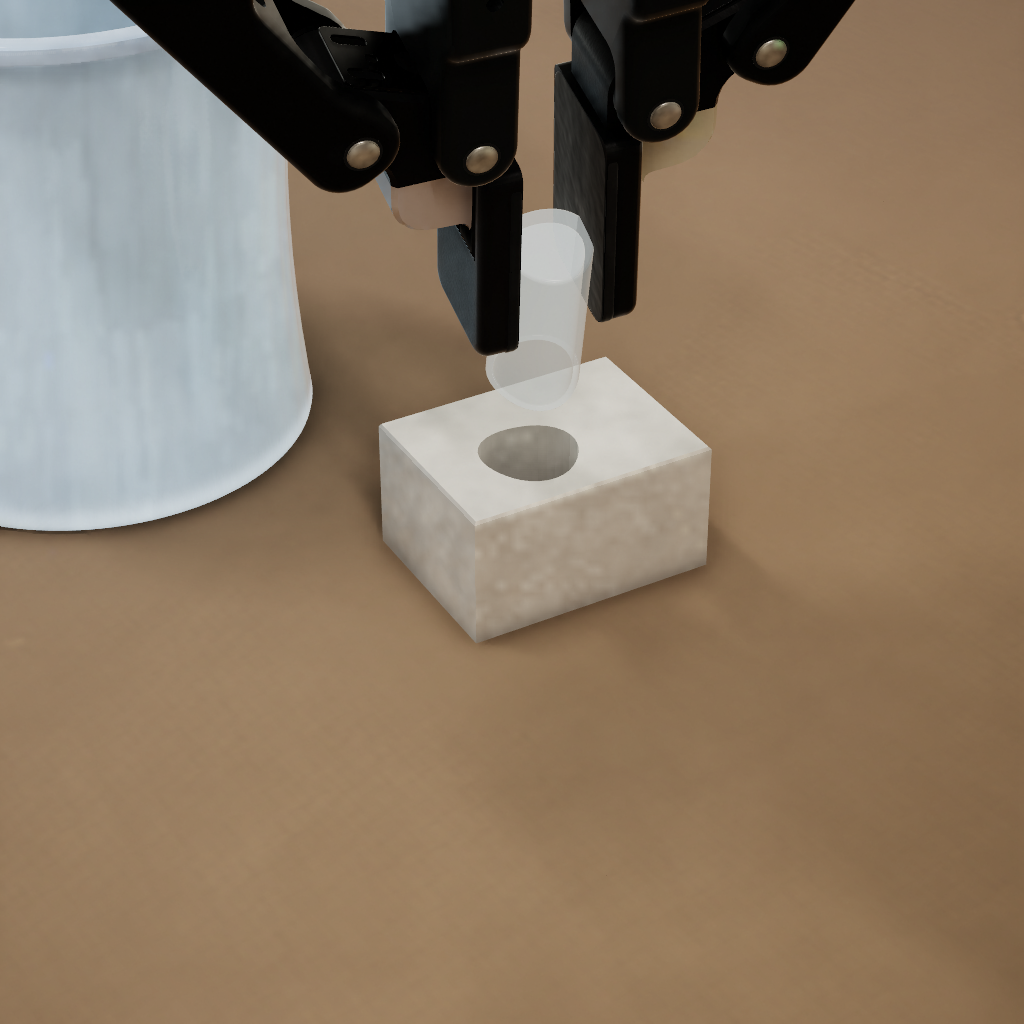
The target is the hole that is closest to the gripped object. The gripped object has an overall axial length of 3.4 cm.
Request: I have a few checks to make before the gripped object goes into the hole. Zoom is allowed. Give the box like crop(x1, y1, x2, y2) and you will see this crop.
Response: crop(280, 60, 830, 610)
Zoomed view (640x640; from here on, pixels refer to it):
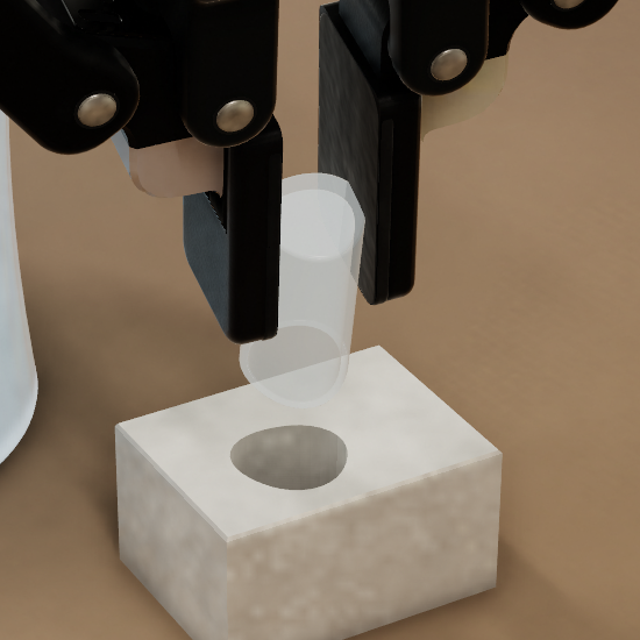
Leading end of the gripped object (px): (295, 362)
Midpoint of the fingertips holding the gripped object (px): (300, 277)
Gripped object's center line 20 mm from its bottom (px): (305, 277)
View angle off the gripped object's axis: 35.9°
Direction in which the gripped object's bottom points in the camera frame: [-0.06, 0.54, 0.84]
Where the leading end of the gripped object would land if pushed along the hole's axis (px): (295, 457)
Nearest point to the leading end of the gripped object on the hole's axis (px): (291, 362)
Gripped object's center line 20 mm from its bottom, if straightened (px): (296, 239)
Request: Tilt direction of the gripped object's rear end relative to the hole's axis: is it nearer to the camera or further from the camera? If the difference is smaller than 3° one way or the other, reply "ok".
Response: Nearer
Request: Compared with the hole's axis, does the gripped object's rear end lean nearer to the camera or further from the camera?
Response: Nearer
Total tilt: 22.9°
